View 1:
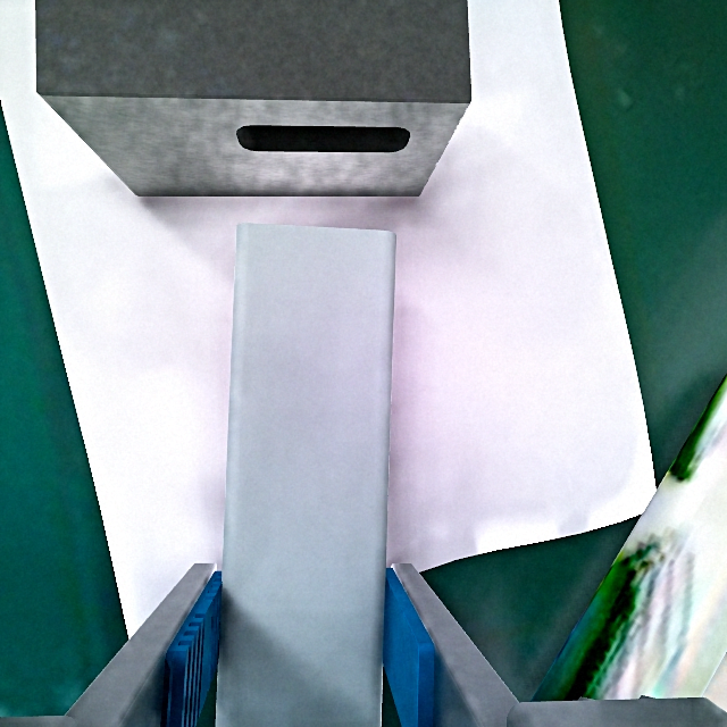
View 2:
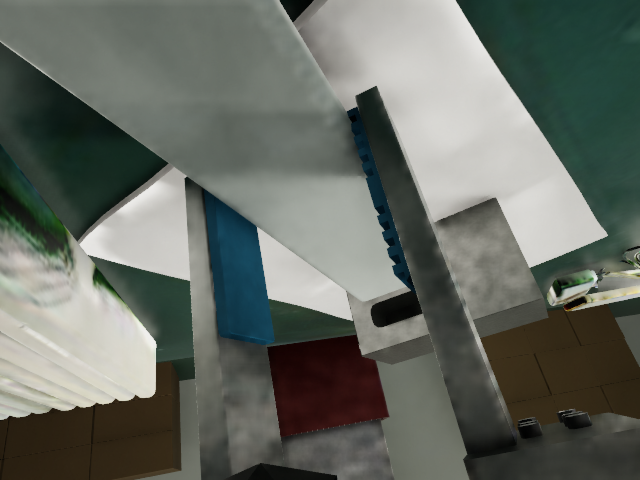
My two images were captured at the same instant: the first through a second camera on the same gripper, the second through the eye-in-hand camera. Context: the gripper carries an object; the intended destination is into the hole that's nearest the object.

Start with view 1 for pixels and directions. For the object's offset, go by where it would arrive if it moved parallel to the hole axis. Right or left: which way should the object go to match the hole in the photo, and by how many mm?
Right, 2.6 mm

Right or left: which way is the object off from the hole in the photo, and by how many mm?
Left, 2.6 mm

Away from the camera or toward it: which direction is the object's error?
Away from the camera.

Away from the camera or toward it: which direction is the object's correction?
Toward the camera.

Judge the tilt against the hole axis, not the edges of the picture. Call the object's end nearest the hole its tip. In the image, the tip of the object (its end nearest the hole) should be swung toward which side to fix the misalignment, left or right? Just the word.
left
